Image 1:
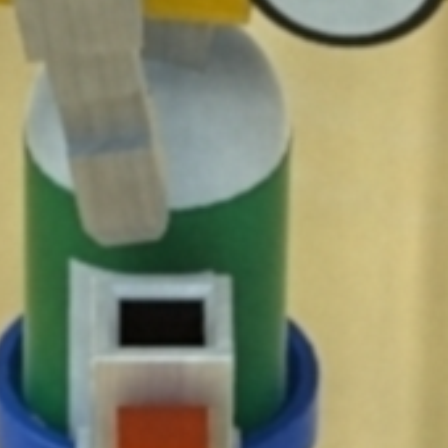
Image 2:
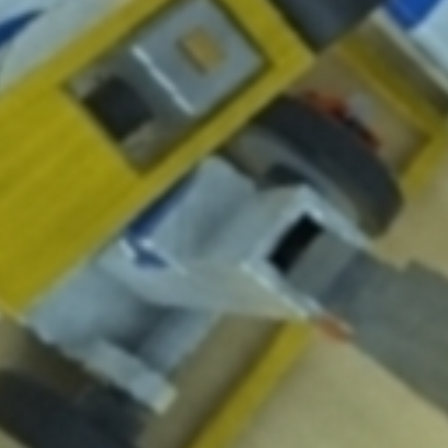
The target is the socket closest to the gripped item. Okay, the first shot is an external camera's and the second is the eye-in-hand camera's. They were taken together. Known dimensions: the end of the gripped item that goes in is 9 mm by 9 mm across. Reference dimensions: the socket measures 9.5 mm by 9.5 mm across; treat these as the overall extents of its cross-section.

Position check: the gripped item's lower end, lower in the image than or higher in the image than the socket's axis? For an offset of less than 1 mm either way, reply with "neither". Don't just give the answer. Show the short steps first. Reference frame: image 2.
Leading end at (317, 266), socket at (310, 253)
Gap along the axis ≈ 11.3 mm
Pushed straight in, it lands at (289, 266)
Its miss has a component of 13.3 px down in the image
Scale that way ≈ 6.79 px/mm
Offset = 13.3 / 6.79 = 2.0 mm
So: Lower
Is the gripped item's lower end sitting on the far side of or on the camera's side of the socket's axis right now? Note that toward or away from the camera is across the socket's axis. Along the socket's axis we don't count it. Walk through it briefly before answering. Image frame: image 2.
Image 2: leading end at (317, 266), socket at (310, 253)
Image 1: leading end at (131, 223), socket at (161, 315)
Let g be the gap along the axis, d the offset away from image 2's camera, and s the offset downward in image 2
s ≈ 2.0 mm
In image 2 it looks 1.2 mm out along the axis: 0.36 g + 0.93 d - 0.01 s = 1.2
In image 1 it looks 9.8 mm out along the axis: 0.8 g - 0.48 d - 0.36 s = 9.8
Solving: g = 11.3 mm, d = -3.1 mm
So: Camera's side
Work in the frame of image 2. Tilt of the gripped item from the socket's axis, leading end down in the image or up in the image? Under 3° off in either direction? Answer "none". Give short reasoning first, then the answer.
Leading end at (317, 266)
30 mm back along its center line: (410, 325)
If it were straight, that would be at (410, 268)
The difference has a component of 57.2 px down in the image
At about 8.54 px/mm, that's 57.2 / 8.54 = 6.7 mm
Its tail end leans asin(6.7 / 30) = 13° that way, so its leading end points up in the image
So: Up
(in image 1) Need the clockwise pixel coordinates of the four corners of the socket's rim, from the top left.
(113, 287), (208, 287), (210, 344), (114, 345)
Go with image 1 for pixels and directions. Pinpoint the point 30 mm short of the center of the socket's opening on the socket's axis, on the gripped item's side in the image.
(164, 85)
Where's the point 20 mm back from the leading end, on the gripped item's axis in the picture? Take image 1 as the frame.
(100, 88)
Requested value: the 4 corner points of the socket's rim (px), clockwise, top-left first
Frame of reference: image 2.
(306, 205), (354, 245), (313, 301), (263, 260)
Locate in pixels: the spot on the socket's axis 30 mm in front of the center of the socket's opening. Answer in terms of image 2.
(394, 252)
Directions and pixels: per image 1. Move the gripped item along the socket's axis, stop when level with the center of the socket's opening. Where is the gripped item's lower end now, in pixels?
(130, 308)
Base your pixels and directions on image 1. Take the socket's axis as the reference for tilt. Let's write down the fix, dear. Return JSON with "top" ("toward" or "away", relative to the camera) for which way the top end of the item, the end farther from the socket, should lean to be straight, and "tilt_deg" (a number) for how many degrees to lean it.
{"top": "away", "tilt_deg": 9}
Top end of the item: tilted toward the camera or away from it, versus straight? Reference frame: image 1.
Toward
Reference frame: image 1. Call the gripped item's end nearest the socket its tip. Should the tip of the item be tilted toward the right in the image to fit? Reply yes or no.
no
